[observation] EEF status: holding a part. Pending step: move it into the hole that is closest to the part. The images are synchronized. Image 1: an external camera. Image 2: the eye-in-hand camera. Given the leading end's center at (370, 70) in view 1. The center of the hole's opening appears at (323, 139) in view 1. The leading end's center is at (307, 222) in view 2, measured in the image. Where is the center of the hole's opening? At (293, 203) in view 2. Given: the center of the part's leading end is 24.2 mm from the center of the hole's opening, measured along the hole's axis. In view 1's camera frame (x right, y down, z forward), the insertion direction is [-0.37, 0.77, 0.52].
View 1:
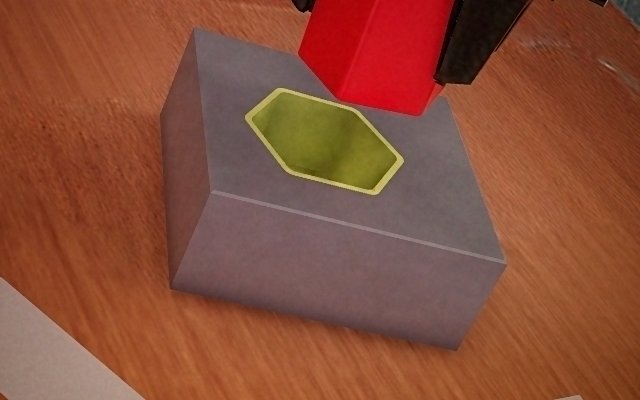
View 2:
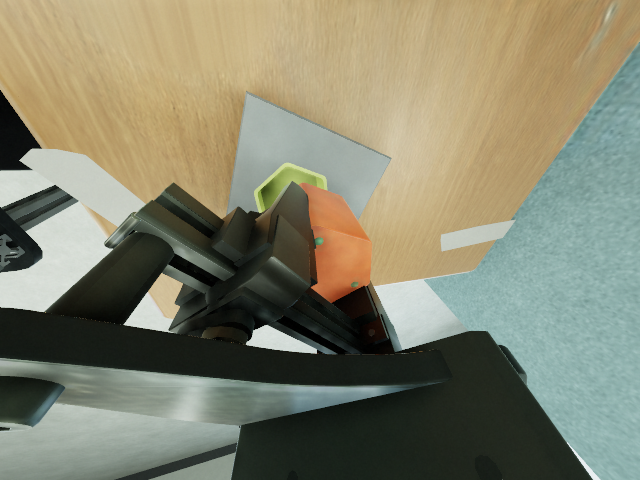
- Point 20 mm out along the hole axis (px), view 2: (297, 219)
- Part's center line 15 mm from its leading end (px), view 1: (388, 24)
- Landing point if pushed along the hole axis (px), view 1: (337, 139)
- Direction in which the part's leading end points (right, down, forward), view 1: [-0.30, 0.77, 0.56]
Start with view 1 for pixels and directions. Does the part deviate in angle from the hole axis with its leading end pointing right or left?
Right
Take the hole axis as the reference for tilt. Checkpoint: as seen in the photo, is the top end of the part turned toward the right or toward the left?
left
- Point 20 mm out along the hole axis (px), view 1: (350, 81)
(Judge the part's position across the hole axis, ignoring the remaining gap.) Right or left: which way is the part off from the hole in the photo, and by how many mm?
Right, 3.5 mm
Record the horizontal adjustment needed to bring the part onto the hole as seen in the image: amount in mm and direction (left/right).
3.5 mm left
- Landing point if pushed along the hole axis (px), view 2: (300, 203)
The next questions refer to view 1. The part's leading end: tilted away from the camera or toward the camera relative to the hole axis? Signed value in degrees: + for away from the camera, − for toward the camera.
2
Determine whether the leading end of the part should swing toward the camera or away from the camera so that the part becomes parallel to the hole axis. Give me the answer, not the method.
Toward
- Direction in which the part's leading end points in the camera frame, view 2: [-0.16, -0.57, 0.80]
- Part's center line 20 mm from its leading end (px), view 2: (312, 244)
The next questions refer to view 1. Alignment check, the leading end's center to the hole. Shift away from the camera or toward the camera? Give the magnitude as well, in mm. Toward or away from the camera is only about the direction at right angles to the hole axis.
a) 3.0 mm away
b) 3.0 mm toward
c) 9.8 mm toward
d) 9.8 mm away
b
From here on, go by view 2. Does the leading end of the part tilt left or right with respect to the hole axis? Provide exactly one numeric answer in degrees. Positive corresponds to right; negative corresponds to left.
4
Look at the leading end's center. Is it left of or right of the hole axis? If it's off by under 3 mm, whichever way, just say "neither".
Right
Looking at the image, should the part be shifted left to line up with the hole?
Yes
